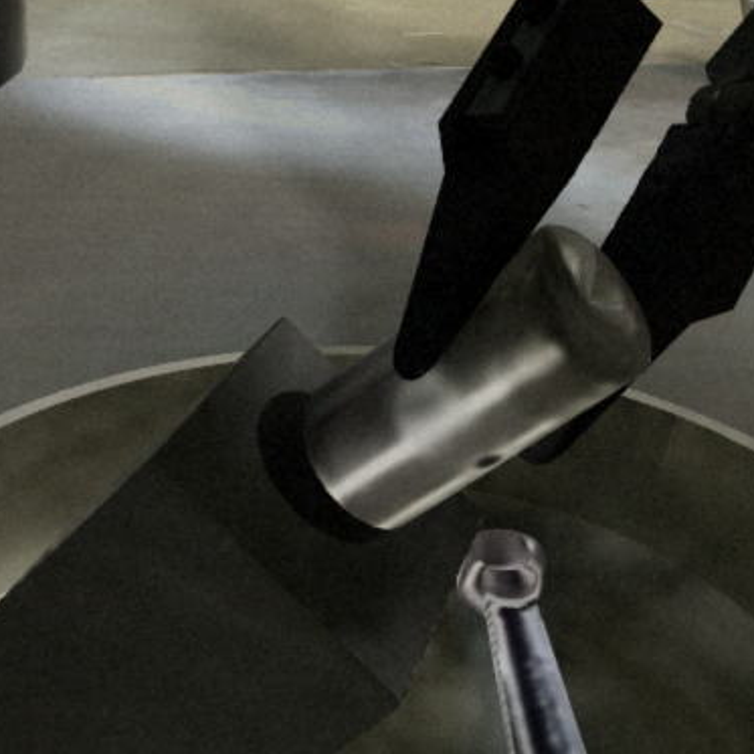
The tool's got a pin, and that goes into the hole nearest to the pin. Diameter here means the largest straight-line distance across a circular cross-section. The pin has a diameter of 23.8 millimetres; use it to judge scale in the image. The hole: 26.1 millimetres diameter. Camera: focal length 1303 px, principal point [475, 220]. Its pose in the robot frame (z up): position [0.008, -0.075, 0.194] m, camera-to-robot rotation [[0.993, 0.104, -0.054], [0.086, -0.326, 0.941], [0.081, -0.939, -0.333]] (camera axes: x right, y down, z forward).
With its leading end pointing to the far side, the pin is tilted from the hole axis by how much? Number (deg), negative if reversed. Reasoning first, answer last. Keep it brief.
Leading end at [358, 457]
30 mm back along its center line: [507, 357]
If it were straight, that would be at [493, 341]
The difference has a component of 1.2 px to the far side
At about 3.32 px/mm, that's 1.2 / 3.32 = 0.4 mm
Its back end leans asin(0.4 / 30) = 1° that way, so its leading end points to the near side
So: -1

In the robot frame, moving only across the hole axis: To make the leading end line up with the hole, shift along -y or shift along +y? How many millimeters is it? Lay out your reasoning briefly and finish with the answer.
Move toward the bottom of the picture ≈ -2.0 mm, along [0.73, -0.26, -0.63]
Move to the far side ≈ -2.6 mm, along [0.29, 0.96, -0.06]
y: -2.0 × -0.26 + -2.6 × 0.96 = -2.0 mm
So: 2.0 mm -y

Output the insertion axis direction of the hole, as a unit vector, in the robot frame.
[-0.62, 0.13, -0.77]

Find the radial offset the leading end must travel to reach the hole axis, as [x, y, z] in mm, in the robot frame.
[-2.2, -2.0, 1.4]

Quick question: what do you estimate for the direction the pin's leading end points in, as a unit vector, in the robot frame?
[-0.69, 0.15, -0.71]

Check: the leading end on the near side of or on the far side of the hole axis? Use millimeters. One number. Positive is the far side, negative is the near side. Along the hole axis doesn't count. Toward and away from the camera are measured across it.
2.6

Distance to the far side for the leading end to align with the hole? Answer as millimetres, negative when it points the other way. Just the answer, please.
-2.6

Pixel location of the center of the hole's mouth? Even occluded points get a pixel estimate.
[329, 464]

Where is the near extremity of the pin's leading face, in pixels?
[321, 490]

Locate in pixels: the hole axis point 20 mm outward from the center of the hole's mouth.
[416, 389]

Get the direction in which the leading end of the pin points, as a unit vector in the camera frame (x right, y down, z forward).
[-0.73, 0.54, 0.41]

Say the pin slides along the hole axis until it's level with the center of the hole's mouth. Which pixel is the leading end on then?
[345, 468]
